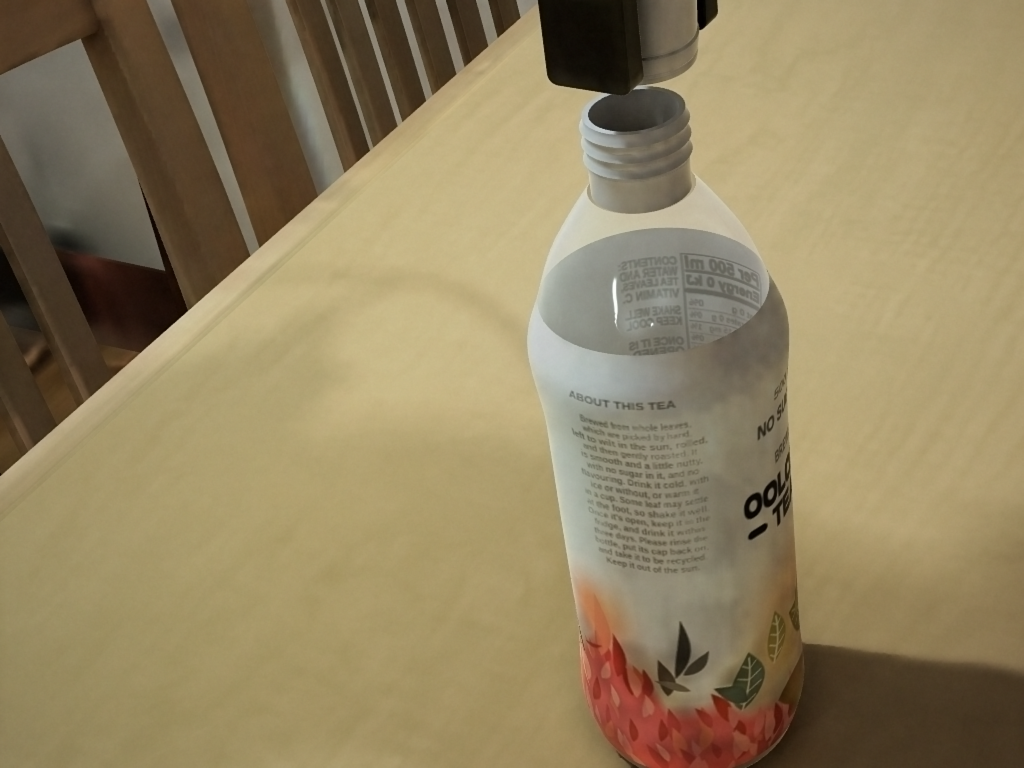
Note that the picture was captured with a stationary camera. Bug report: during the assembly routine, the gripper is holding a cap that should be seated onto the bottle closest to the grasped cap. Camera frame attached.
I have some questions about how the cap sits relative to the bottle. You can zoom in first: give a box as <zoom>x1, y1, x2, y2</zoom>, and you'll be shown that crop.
<zoom>510, 0, 740, 230</zoom>
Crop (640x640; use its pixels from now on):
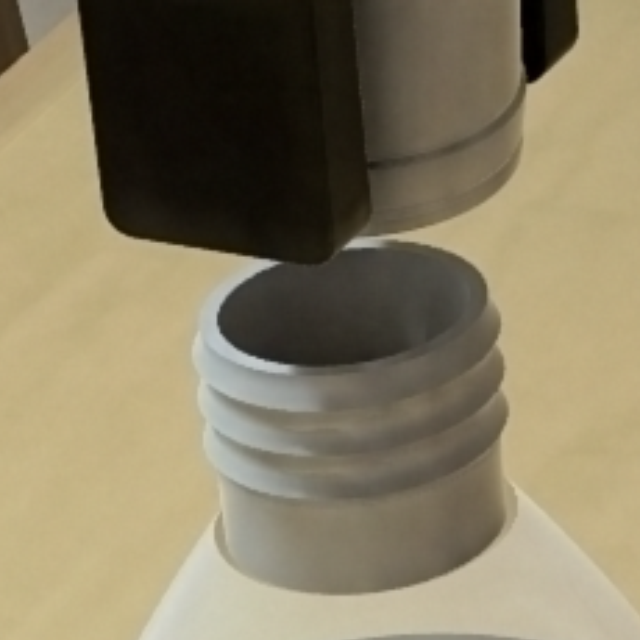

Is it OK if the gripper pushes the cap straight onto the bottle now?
No. Swing the cap's top 7 degrees left and 4 degrees away from the camera, pivoting on its bottom. Then slide it straight on.

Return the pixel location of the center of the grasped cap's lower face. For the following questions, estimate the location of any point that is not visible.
(326, 143)

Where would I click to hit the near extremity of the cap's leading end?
(334, 241)

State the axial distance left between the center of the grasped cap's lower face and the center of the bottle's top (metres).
0.0152

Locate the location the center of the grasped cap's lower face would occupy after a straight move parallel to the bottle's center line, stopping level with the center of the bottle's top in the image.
(343, 306)
